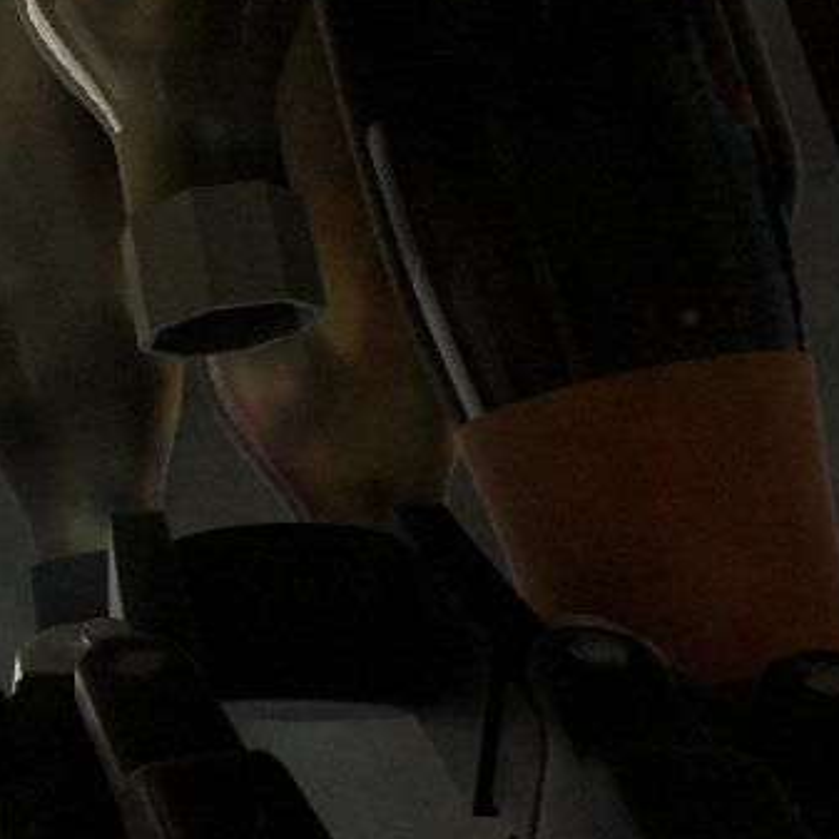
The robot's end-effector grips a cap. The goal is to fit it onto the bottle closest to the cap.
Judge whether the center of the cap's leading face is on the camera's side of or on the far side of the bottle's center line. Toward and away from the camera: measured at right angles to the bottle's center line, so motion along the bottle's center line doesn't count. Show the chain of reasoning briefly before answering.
Leading end at (286, 548), bottle at (230, 331)
Gap along the axis ≈ 30.0 mm
Pushed straight on, it lands at (240, 322)
Its miss has a component of 7.0 px towards the camera
Scale that way ≈ 1.92 px/mm
Offset = 7.0 / 1.92 = 3.6 mm
Answer: camera's side

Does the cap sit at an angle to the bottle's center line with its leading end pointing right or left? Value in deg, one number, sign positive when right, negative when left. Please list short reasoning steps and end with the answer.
Leading end at (286, 548)
20 mm back along its center line: (294, 712)
If it were straight, that would be at (319, 711)
The difference has a component of 24.9 px left
At about 8.4 px/mm, that's 24.9 / 8.4 = 3.0 mm
Its rear end leans asin(3.0 / 20) = 9° that way, so its leading end points right
Answer: 9

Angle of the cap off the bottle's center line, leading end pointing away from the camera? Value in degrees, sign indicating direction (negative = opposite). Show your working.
If it were straight, the cap would be seen about 85° from end-on
It's seen about 78° from end-on
Its rear end leans 85 - 78 = 7° towards the camera, so its leading end points away from the camera
Answer: 7

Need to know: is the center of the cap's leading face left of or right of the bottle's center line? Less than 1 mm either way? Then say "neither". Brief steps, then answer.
Leading end at (286, 548), bottle at (230, 331)
Gap along the axis ≈ 30.0 mm
Pushed straight on, it lands at (240, 322)
Its miss has a component of 12.0 px right
Scale that way ≈ 7.62 px/mm
Offset = 12.0 / 7.62 = 1.6 mm
Answer: right

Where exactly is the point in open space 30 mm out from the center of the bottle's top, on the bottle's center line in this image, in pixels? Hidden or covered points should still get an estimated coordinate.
(274, 552)
